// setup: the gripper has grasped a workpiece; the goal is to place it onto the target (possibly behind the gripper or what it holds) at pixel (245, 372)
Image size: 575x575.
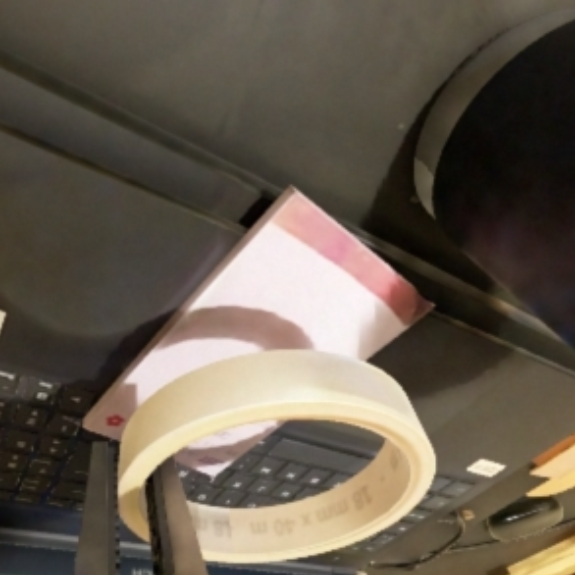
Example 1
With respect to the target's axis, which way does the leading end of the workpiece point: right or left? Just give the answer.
right
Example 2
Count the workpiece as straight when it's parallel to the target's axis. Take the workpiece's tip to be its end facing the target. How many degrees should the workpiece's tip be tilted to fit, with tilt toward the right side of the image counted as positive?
-5°
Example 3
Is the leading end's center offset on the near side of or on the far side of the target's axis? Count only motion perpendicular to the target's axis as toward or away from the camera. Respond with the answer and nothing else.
near side
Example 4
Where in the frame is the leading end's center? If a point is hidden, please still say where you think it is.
(261, 449)
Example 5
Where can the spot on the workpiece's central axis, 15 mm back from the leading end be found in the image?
(268, 488)
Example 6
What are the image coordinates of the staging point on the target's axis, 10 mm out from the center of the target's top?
(249, 388)
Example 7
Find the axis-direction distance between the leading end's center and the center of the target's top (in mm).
49.5 mm
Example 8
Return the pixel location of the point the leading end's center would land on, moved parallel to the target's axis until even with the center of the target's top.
(235, 353)
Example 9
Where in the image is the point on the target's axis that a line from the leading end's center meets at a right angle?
(272, 467)
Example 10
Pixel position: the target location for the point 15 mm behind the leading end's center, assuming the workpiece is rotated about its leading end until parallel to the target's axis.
(272, 488)
